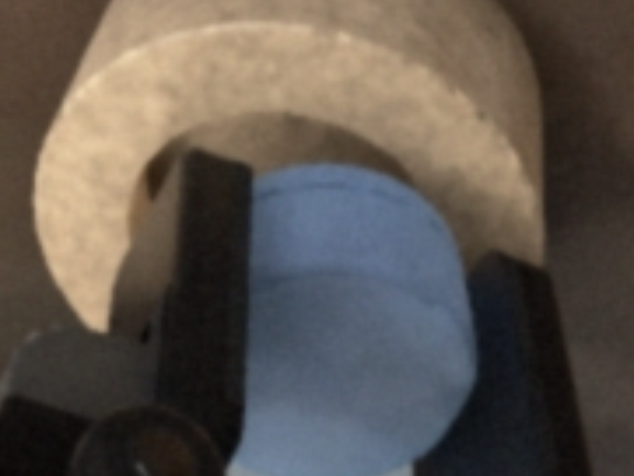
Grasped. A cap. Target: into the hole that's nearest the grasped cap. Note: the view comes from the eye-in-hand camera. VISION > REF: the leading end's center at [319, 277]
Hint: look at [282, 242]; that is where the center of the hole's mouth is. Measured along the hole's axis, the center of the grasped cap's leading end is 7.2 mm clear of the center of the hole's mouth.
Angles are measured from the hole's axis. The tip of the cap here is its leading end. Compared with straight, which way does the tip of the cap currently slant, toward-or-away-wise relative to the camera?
Away from the camera

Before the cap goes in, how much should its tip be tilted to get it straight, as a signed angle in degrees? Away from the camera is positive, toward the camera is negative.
-4°

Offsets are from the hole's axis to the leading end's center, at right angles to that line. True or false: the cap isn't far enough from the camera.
True

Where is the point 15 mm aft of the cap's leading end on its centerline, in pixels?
[326, 376]

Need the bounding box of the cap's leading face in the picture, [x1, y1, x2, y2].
[177, 160, 459, 384]

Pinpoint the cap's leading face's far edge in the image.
[299, 384]

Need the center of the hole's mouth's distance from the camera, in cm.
17.2 cm

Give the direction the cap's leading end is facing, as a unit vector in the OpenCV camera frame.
[-0.02, -0.43, 0.90]

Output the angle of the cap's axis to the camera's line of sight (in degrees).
40°

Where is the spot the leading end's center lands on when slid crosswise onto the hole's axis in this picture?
[272, 285]

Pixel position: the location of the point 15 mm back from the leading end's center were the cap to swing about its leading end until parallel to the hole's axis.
[301, 380]

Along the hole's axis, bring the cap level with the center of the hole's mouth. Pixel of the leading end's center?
[326, 233]
